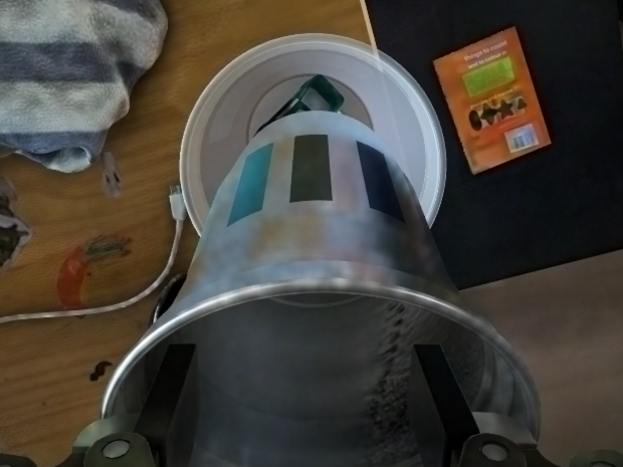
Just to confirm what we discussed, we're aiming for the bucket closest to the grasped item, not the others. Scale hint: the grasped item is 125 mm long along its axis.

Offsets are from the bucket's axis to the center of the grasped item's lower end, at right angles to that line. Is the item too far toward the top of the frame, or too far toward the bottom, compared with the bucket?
Too far toward the bottom
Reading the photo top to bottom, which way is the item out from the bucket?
Toward the bottom
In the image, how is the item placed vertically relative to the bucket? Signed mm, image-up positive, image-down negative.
-1.4 mm
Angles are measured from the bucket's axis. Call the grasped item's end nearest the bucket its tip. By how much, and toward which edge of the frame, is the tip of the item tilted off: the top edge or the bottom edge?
18.4° toward the top edge
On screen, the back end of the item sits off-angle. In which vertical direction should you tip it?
Up
